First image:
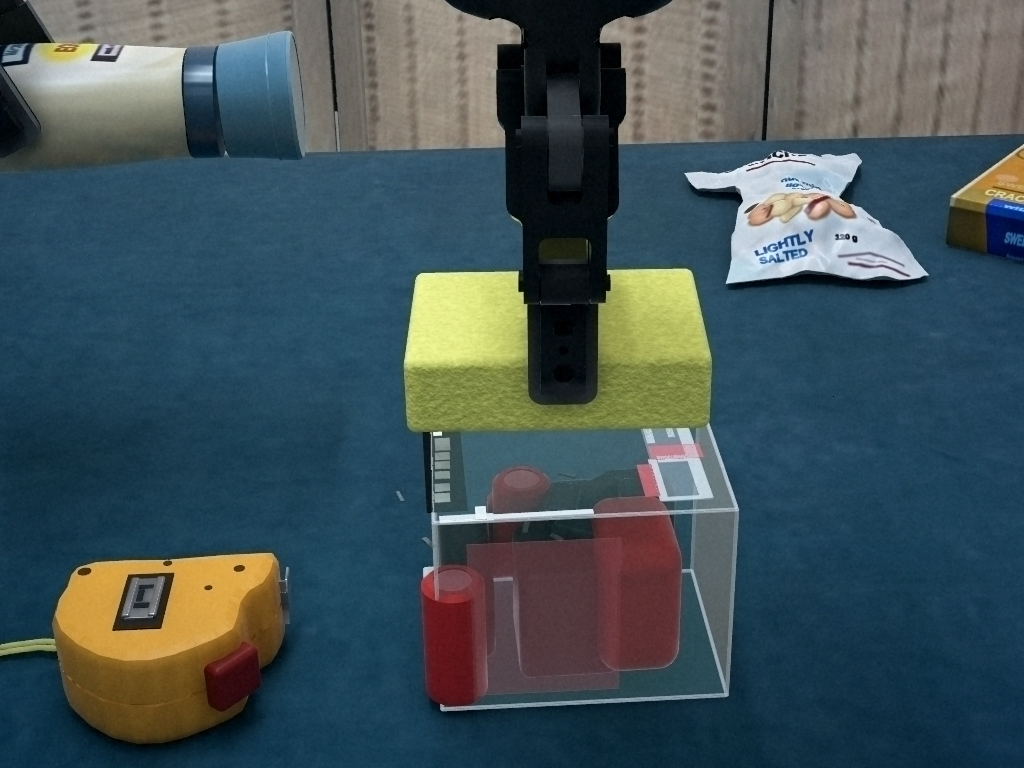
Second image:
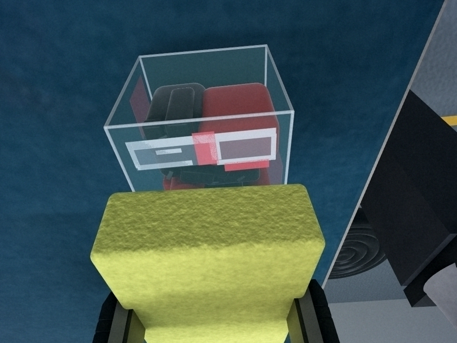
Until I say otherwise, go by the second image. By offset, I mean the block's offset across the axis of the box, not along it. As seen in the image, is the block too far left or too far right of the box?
Too far right

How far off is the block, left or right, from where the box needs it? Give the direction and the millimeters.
1.0 mm right

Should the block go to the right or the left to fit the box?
It should go to the left.

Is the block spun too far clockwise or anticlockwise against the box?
clockwise

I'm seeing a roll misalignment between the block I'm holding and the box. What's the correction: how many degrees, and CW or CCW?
4° CCW

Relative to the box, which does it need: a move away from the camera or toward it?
toward

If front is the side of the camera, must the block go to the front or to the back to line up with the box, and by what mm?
To the front, 5.3 mm.

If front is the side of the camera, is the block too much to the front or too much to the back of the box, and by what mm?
Too much to the back, 5.3 mm.
